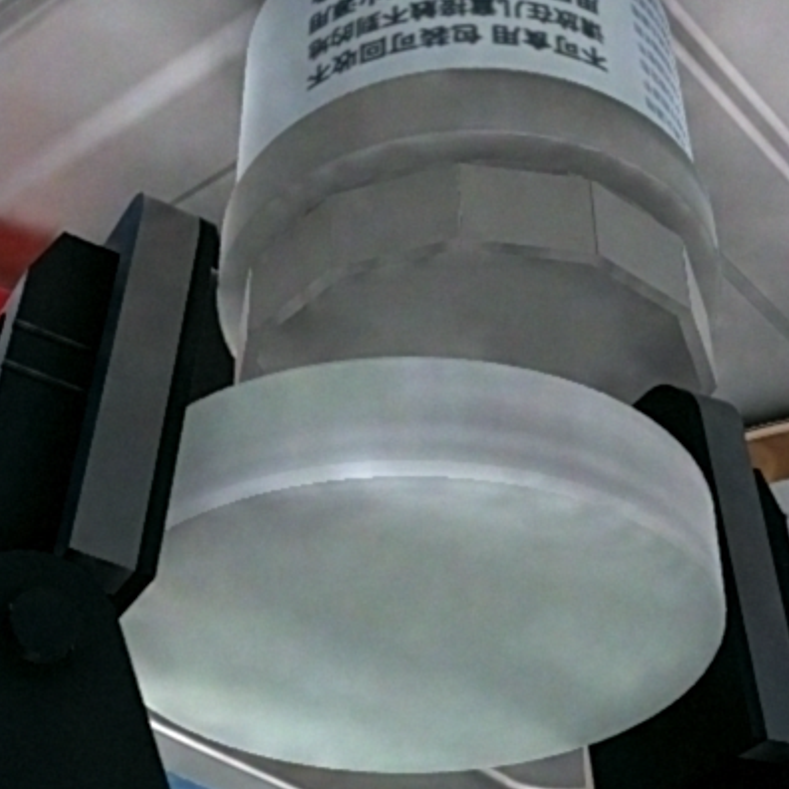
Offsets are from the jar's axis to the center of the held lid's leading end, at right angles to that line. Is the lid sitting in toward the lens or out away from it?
in
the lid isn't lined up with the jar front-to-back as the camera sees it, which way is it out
forward, toward the camera
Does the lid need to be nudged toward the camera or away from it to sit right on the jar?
Away from it
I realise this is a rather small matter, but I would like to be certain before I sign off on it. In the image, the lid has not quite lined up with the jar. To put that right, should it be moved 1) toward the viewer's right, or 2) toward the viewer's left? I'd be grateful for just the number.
1
